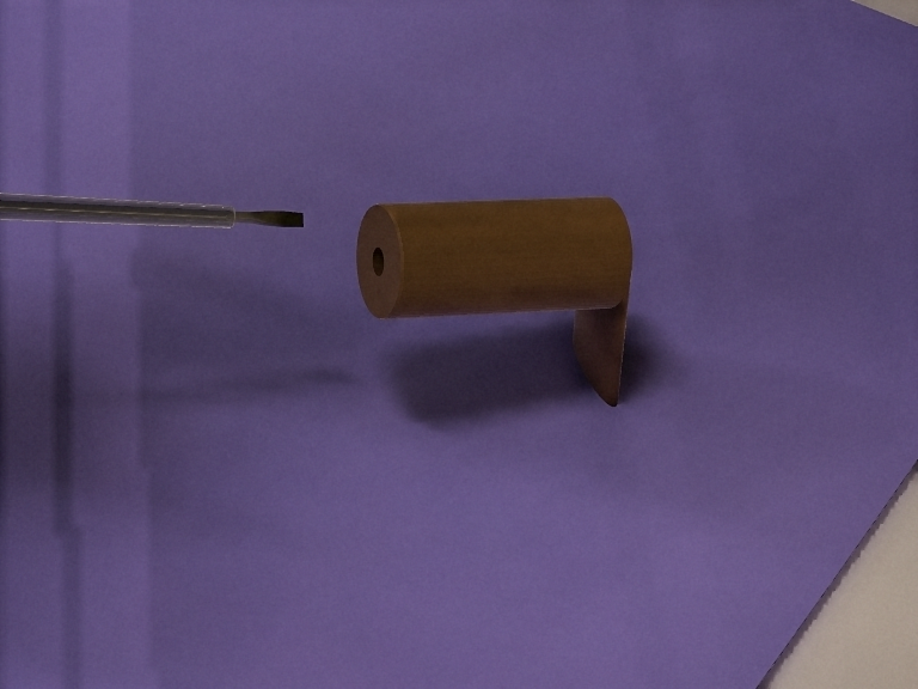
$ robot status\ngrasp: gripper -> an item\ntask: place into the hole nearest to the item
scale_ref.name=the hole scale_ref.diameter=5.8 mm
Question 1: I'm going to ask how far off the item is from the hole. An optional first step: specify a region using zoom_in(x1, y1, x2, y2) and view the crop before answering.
zoom_in(150, 40, 480, 370)
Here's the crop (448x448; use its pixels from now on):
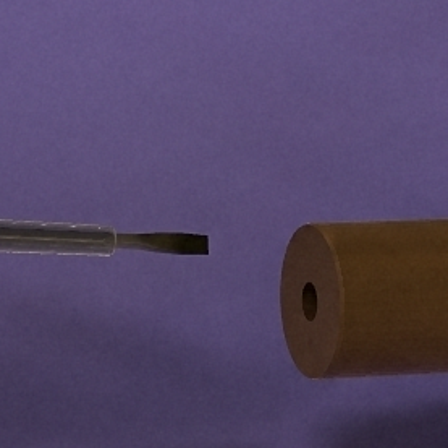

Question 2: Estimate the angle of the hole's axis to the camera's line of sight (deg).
67 deg

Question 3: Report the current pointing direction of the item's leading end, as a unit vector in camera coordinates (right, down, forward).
[0.92, 0.03, 0.38]

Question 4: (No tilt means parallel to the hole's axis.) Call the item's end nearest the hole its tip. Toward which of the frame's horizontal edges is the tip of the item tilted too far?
Toward the bottom edge

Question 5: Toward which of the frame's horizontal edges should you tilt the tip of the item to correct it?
Toward the top edge

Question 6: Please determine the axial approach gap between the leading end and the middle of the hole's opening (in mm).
15.4 mm

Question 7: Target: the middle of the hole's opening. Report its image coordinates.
(309, 301)

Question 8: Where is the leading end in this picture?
(207, 245)

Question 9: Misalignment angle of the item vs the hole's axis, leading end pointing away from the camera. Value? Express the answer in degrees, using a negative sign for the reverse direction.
-2

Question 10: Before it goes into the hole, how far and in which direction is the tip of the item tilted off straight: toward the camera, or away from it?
2° toward the camera

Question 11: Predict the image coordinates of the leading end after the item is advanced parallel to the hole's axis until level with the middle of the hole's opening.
(306, 241)

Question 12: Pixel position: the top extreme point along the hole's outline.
(308, 281)

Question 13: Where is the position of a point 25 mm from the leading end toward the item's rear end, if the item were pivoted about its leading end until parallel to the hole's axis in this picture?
(42, 250)

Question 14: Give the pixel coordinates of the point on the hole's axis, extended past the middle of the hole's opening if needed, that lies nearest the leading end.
(210, 305)

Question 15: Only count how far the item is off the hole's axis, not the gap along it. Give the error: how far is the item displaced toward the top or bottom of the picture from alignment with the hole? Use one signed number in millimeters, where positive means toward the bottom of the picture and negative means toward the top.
-8.7 mm

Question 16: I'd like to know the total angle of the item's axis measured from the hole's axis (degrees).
5 deg
